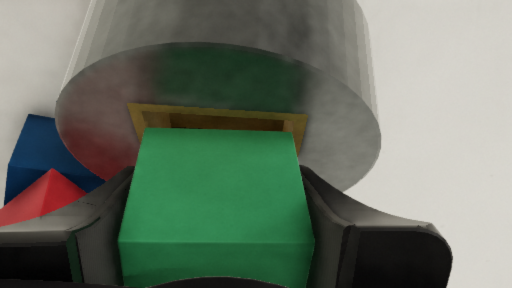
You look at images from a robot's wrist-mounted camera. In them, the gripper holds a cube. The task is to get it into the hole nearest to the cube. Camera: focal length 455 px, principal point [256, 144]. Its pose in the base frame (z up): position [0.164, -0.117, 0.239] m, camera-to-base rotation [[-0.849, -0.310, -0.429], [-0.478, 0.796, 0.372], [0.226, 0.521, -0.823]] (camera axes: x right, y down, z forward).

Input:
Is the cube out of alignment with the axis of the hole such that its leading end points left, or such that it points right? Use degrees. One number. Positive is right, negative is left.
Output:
-3.0
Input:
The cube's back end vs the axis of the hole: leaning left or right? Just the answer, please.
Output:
Right
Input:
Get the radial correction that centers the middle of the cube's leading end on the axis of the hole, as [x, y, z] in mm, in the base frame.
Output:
[0.1, 0.5, -0.3]
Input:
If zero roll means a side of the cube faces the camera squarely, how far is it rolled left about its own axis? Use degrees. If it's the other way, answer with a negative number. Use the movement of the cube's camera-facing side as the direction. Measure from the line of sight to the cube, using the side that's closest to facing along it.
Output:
-0.4
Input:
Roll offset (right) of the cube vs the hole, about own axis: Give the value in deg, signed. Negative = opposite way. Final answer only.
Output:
1.8
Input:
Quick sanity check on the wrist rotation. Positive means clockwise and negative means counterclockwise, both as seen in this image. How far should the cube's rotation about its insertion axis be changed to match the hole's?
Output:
-1.8°
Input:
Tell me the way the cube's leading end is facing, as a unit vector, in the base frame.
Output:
[-0.12, -0.14, -0.98]
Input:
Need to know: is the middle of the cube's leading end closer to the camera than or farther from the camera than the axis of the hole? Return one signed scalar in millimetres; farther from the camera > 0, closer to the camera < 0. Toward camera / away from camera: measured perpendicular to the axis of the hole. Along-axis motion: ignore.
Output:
-1
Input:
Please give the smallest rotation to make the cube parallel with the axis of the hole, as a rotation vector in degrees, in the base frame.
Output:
[-22, -6, 4]
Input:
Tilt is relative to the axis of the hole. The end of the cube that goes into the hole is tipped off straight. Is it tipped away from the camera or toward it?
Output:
away
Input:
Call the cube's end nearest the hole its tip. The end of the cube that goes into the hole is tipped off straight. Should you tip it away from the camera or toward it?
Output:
toward
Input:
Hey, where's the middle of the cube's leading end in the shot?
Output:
[217, 184]
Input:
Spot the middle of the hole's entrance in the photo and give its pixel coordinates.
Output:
[219, 154]
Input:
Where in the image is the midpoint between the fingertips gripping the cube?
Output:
[217, 196]
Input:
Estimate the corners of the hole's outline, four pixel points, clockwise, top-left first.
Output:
[140, 110], [294, 120], [280, 187], [161, 180]
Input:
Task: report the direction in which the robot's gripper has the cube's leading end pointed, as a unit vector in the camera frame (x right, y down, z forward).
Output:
[-0.05, -0.59, 0.81]
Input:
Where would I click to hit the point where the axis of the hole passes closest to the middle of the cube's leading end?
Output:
[216, 185]
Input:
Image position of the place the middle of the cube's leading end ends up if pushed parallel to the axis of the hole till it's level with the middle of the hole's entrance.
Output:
[220, 153]
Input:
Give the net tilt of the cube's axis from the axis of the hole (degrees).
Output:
23.5
